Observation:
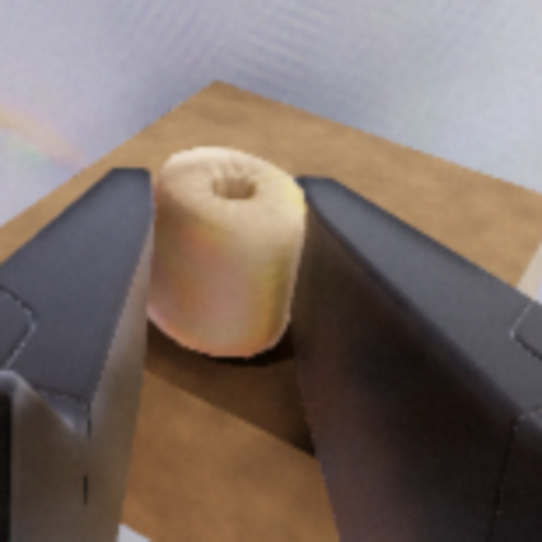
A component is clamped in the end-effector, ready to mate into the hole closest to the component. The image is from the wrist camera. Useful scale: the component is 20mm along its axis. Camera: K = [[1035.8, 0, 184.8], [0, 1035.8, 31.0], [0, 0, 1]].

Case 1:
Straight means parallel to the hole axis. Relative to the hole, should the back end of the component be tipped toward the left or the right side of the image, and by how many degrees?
Toward the left side, 2 degrees
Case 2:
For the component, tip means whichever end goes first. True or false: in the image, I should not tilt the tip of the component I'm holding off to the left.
True
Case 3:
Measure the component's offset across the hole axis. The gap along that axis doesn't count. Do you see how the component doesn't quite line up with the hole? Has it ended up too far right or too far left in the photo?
It's ended up too far left.
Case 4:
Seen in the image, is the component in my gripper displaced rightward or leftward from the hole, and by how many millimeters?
Leftward, 1.8 mm
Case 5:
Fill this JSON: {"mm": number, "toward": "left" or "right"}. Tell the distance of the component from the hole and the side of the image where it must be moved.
{"mm": 1.8, "toward": "right"}
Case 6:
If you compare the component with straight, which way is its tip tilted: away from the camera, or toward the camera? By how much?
Away from the camera, 16 degrees
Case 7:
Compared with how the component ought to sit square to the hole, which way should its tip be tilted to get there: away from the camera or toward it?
Toward it
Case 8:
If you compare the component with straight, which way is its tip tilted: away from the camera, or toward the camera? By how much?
Away from the camera, 16 degrees
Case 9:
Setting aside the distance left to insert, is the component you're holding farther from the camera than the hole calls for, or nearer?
Nearer
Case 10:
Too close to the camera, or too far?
Too close.
